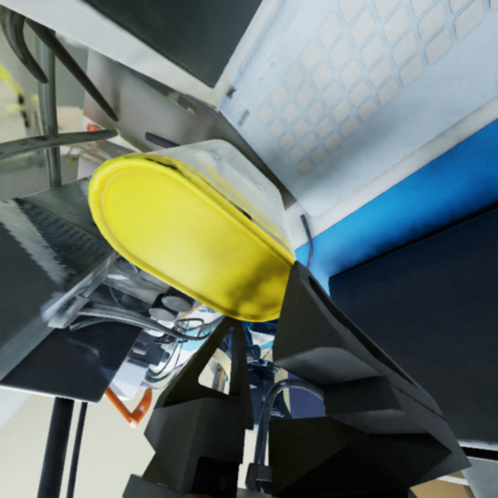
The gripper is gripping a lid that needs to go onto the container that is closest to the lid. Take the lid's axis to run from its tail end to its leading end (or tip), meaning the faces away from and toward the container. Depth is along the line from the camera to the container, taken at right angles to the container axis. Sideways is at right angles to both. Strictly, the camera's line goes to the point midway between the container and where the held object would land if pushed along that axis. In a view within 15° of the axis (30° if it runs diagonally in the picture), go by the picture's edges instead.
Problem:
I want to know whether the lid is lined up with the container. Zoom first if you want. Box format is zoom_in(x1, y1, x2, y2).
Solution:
zoom_in(50, 110, 360, 420)
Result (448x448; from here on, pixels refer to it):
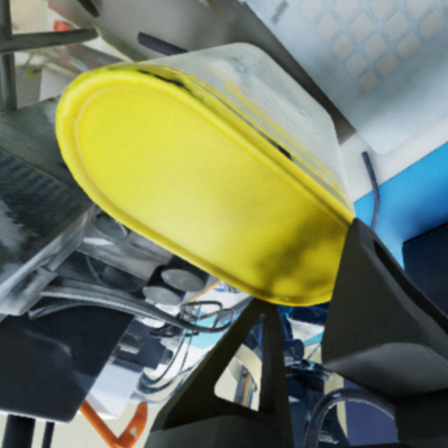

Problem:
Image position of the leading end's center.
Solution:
(232, 211)

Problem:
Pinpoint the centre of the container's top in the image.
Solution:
(240, 192)

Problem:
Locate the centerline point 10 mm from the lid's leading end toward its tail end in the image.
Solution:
(227, 222)

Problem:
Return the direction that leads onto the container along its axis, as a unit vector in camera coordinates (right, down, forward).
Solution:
[0.11, -0.64, 0.76]

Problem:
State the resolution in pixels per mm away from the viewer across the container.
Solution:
1.3

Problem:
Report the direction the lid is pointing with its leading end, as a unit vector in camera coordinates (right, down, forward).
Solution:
[0.10, -0.56, 0.82]

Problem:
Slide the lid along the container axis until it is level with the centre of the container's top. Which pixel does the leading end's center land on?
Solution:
(240, 193)

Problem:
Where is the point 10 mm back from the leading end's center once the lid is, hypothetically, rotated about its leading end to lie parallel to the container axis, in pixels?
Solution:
(227, 224)

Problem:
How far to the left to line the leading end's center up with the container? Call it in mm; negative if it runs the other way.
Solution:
+0.4

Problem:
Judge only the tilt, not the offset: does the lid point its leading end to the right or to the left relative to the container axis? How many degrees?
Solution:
right, 2.1°

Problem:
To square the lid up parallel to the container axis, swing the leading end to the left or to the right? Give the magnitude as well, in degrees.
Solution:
left, 2.1°

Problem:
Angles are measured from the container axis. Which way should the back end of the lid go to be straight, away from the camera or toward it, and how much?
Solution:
Away from the camera, 5.4 degrees.

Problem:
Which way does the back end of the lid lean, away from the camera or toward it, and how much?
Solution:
Toward the camera, 5.4 degrees.
